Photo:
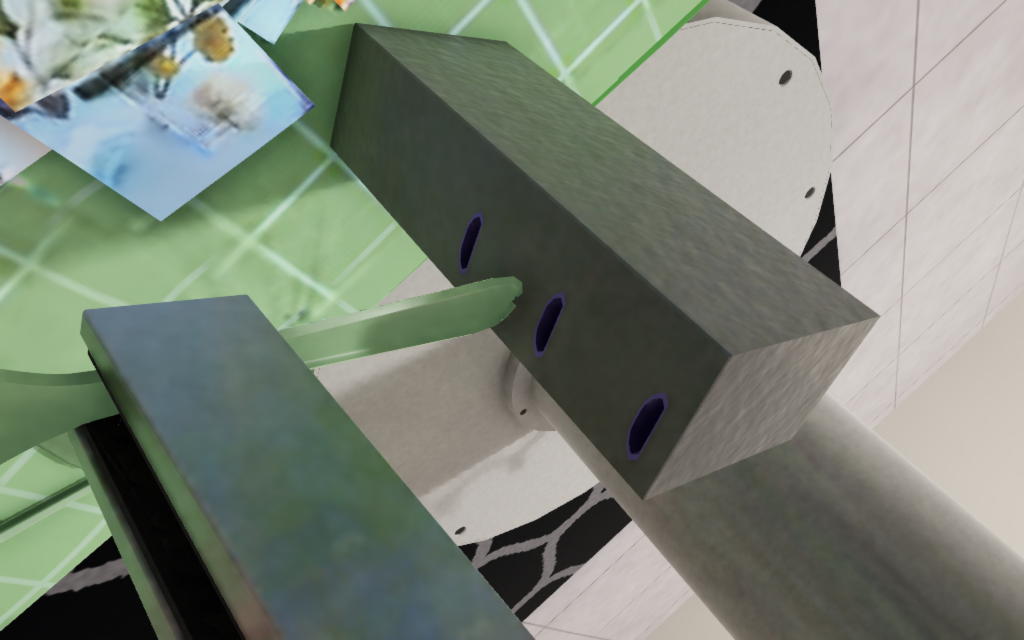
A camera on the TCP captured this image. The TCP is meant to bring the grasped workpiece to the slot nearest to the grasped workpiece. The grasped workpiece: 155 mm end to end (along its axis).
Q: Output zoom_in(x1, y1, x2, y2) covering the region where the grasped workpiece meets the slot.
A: zoom_in(190, 90, 580, 480)
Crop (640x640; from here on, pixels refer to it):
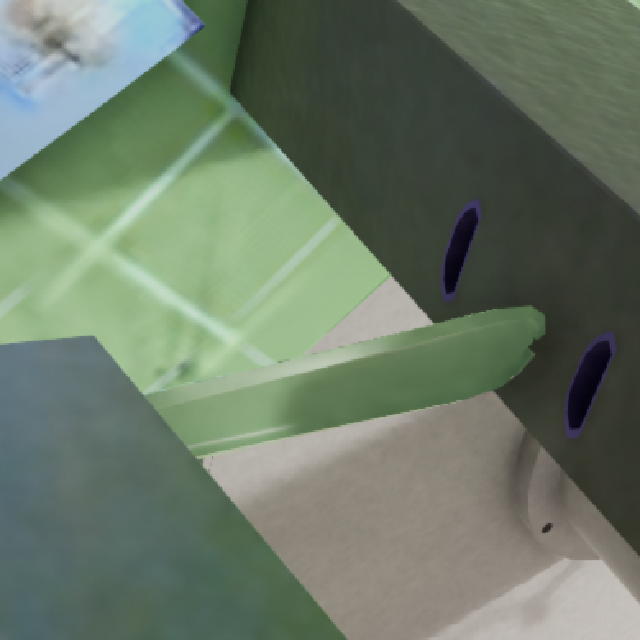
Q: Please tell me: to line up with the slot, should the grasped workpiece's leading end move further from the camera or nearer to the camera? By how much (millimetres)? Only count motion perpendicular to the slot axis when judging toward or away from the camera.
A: 1 mm further
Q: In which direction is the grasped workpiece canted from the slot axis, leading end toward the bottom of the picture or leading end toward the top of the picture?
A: Up
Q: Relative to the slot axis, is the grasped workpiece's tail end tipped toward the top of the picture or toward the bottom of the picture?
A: Down
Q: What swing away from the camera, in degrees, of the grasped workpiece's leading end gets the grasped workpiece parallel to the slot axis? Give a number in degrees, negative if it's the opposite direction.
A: -11
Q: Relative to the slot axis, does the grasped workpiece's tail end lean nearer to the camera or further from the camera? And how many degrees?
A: 11 degrees nearer
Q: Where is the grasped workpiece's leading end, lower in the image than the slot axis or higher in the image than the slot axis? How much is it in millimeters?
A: 7 mm higher
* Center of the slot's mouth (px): [586, 383]
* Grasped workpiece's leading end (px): [534, 339]
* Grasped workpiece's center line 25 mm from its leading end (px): [408, 369]
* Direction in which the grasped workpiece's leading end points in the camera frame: [0.63, -0.17, 0.76]
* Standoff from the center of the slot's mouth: 9 mm
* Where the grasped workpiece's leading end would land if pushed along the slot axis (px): [582, 332]
